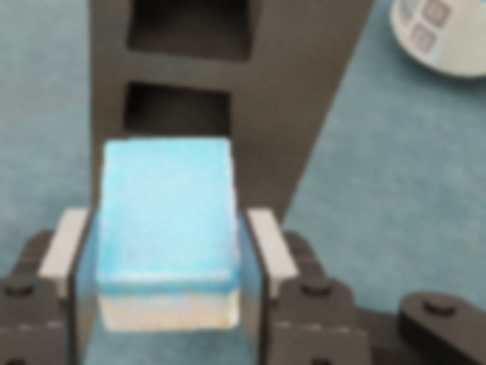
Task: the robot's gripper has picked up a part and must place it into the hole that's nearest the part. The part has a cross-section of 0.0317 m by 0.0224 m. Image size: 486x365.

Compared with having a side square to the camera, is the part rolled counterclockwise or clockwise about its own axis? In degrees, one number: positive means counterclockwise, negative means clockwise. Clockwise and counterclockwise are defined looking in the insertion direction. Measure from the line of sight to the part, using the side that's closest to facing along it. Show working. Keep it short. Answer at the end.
Across its leading end, its midline runs from x=109, y=166 to x=227, y=163
Square to the camera, that would run from x=109, y=165 to x=227, y=164
So it's rolled about 2° counterclockwise
Answer: 2
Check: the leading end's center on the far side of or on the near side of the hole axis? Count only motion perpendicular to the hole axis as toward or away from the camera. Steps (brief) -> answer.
Leading end at x=168, y=165, hole at x=179, y=112
Gap along the axis ≈ 21.4 mm
Pushed straight in, it lands at x=173, y=103
Its miss has a component of 9.2 px to the near side
Scale that way ≈ 2.21 px/mm
Offset = 9.2 / 2.21 = 4.2 mm
Answer: Near side
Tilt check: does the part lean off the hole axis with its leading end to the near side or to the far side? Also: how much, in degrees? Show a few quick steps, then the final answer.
Leading end at x=168, y=165
30 mm back along its center line: x=169, y=260
If it were straight, that would be at x=159, y=268
The difference has a component of 7.3 px to the near side
At about 1.93 px/mm, that's 7.3 / 1.93 = 3.8 mm
Its tail end leans asin(3.8 / 30) = 7° that way, so its leading end points to the far side
Answer: 7° to the far side
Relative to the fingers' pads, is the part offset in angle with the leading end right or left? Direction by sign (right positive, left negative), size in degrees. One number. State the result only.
0
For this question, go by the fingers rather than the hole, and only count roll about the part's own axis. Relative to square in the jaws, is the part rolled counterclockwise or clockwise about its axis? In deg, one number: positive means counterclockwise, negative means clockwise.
3
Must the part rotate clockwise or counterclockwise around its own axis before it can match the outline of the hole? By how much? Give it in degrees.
7° clockwise
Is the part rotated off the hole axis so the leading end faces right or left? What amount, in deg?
4° left
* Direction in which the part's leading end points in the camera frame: [-0.01, -0.71, 0.71]
